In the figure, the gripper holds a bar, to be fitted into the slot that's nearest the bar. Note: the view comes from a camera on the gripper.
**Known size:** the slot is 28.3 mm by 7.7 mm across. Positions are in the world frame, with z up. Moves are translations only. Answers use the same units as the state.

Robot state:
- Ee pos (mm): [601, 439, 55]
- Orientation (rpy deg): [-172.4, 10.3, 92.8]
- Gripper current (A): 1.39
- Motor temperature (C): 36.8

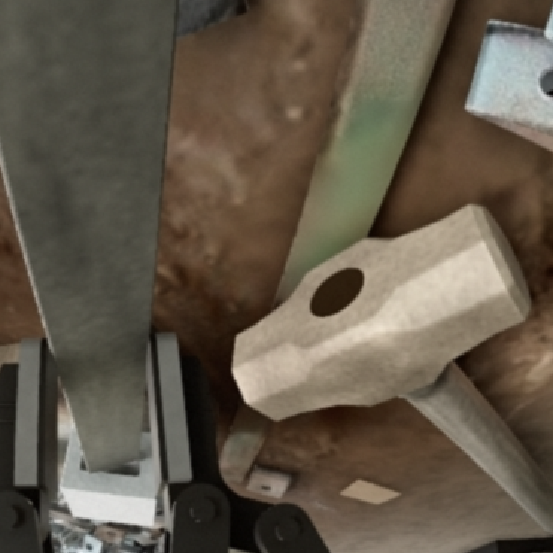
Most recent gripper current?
1.39 A
